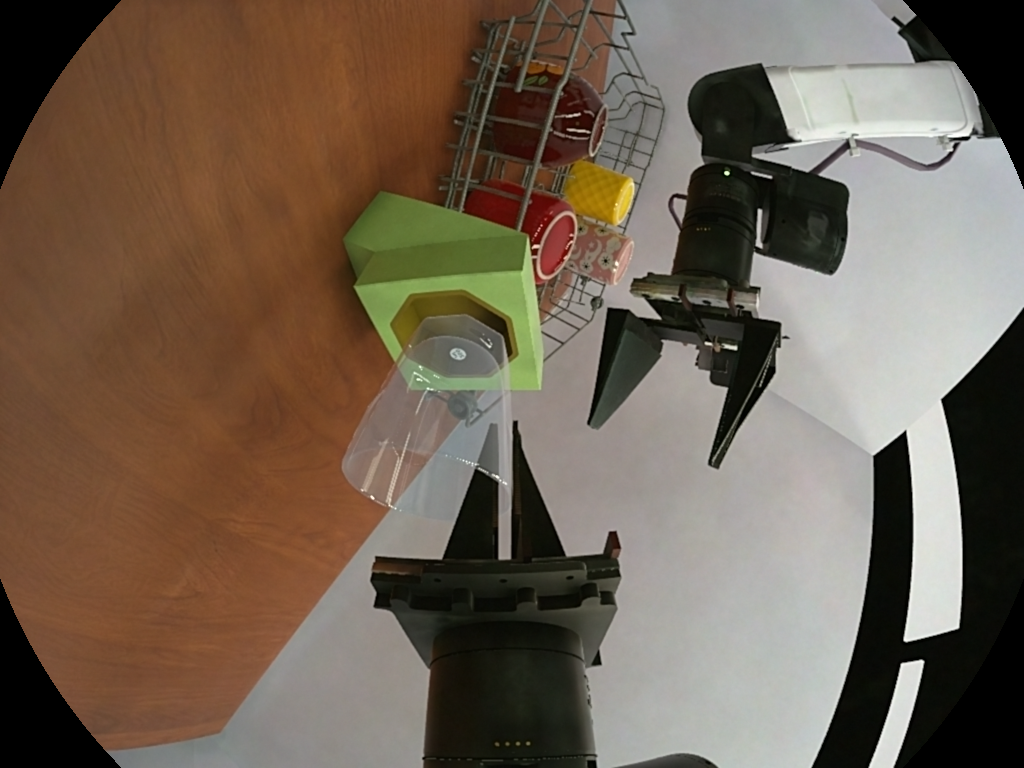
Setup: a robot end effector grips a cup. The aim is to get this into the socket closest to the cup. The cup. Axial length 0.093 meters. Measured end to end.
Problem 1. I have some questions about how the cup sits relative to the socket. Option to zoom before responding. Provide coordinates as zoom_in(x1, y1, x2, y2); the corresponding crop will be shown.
zoom_in(270, 240, 570, 540)
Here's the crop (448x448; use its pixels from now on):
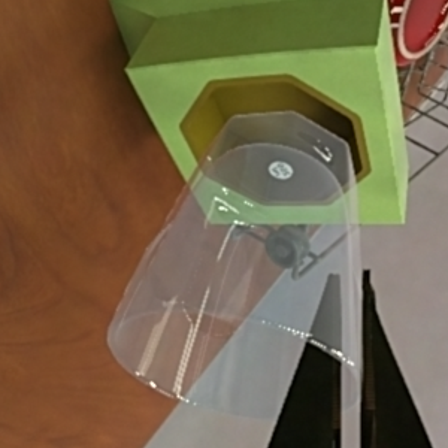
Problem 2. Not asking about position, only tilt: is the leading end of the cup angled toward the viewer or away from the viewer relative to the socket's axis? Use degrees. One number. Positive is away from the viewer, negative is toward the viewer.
4.0
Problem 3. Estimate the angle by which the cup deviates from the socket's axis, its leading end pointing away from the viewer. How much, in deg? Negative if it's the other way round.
4.0
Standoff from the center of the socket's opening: 9.2 mm
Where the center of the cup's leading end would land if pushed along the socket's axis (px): [285, 150]
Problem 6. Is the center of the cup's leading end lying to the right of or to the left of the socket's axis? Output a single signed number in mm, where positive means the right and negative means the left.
4.9
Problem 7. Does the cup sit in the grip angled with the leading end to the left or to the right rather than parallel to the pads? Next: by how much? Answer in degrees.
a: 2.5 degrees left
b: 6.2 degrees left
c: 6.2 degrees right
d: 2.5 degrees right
c
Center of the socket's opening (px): [274, 148]
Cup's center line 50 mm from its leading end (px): [257, 266]
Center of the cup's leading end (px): [281, 167]
